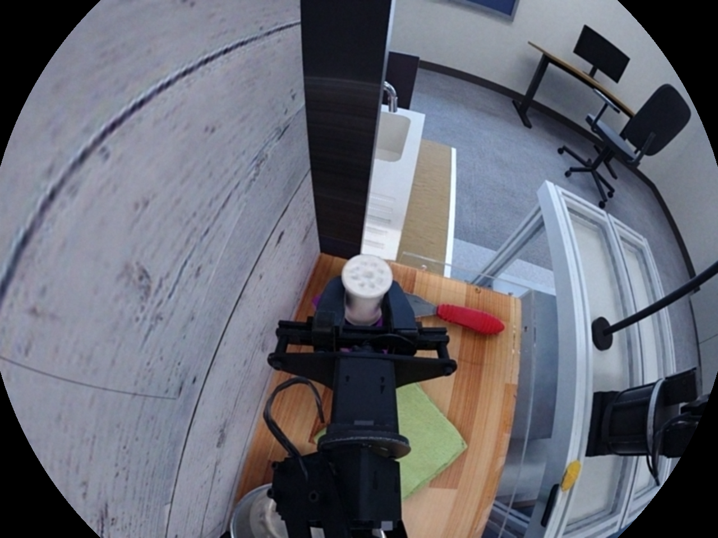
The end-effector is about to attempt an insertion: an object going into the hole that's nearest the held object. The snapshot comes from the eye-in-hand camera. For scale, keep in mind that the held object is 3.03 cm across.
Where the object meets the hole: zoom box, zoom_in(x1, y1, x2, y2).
zoom_in(330, 260, 440, 370)
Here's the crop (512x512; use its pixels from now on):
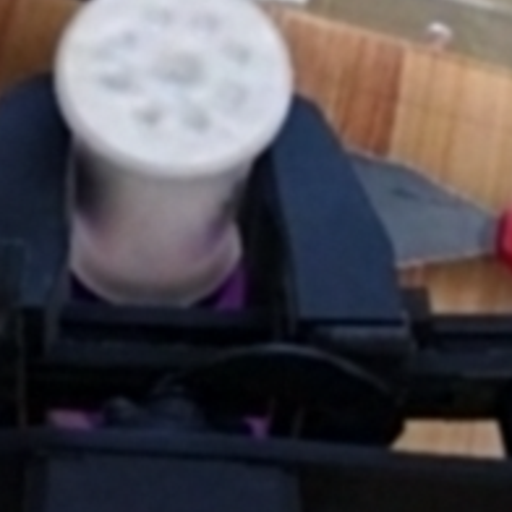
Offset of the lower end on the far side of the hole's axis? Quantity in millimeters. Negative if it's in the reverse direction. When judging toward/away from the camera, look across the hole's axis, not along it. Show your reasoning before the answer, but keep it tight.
Lower end at [151, 225], hole at [147, 242]
Gap along the axis ≈ 15.5 mm
Pushed straight in, it lands at [144, 255]
Its miss has a component of 12.5 px toward the camera
Scale that way ≈ 5.38 px/mm
Offset = 12.5 / 5.38 = 2.3 mm
=> -2.3
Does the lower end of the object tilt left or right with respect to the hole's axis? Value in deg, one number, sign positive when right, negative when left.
+2
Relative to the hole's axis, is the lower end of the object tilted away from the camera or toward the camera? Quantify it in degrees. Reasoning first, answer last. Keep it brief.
If it were straight, the object would be seen about 20° from end-on
It's seen about 24° from end-on
Its upper end leans 24 - 20 = 4° away from the camera, so its lower end points toward the camera
=> Toward, 4°
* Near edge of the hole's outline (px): [127, 331]
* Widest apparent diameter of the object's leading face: 185 px
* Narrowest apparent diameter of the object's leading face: 169 px
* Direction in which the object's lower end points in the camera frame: [-0.05, 0.53, 0.85]
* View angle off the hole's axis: 19°
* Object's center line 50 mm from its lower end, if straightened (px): [180, 93]
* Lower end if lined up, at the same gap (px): [153, 212]
